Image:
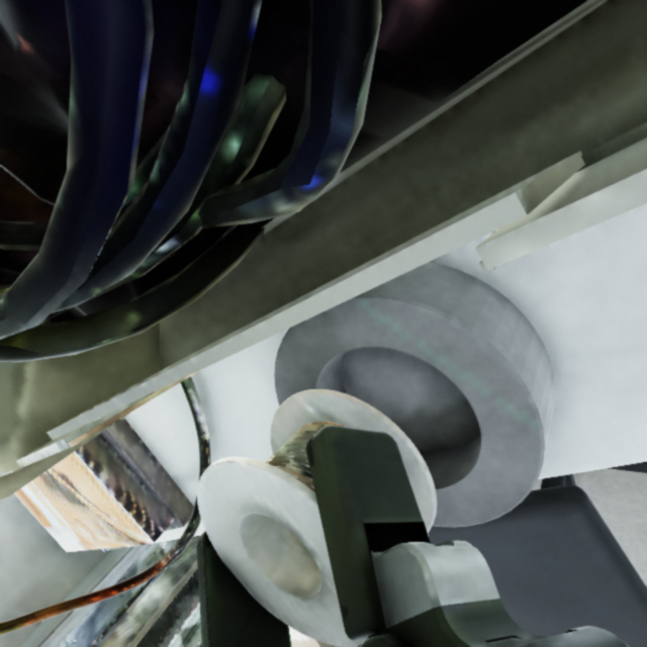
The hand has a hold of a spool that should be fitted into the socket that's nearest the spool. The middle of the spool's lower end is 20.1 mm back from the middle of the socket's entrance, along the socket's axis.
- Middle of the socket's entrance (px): (391, 422)
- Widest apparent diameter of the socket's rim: 180 px
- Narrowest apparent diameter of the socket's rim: 126 px
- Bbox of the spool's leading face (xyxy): [273, 388, 436, 546]
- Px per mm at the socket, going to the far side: 2.4
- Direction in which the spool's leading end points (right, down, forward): [0.54, -0.40, 0.74]
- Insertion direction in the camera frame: [0.47, -0.46, 0.76]
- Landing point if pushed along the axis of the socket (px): (376, 425)
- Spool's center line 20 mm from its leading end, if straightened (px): (312, 527)
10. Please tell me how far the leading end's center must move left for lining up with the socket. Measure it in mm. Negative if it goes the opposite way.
-3
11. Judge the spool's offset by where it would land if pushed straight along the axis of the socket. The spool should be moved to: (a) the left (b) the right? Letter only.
b
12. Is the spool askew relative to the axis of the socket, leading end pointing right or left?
Right
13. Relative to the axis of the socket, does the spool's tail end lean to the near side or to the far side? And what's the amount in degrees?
0°
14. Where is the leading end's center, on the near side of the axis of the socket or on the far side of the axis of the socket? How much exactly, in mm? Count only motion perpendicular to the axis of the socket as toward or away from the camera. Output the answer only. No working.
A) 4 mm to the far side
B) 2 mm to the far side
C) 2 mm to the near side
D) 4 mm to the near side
A
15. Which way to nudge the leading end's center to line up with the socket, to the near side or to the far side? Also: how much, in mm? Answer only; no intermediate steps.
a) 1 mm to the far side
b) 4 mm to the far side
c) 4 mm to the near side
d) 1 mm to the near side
c
